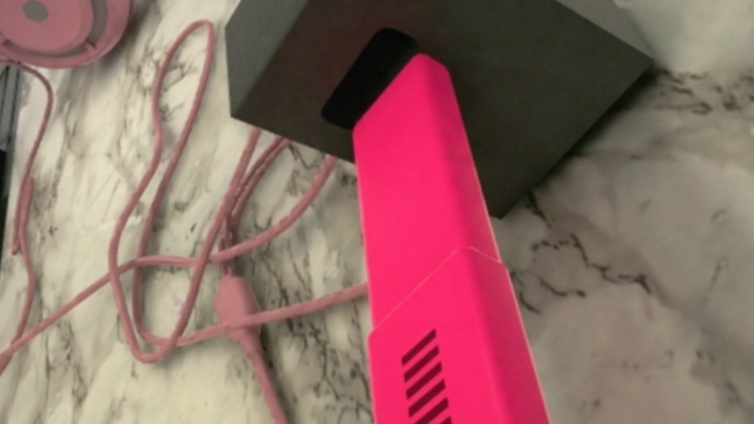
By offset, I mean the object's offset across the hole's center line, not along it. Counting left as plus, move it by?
5 mm

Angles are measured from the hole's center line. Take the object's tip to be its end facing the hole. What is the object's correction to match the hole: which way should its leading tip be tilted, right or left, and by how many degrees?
Left, 4 degrees

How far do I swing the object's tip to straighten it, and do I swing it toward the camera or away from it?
5°, toward the camera

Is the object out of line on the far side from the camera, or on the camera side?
On the far side from the camera, 4 mm.

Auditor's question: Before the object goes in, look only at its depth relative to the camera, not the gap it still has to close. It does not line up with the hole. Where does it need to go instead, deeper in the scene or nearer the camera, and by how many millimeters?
Nearer the camera, 4 mm

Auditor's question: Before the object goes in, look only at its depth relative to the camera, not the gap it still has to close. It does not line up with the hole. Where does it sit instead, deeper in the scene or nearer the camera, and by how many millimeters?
Deeper in the scene, 4 mm

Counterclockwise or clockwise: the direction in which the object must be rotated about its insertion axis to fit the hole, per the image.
counterclockwise

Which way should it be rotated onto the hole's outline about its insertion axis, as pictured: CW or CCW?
CCW

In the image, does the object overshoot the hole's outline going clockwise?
Yes.
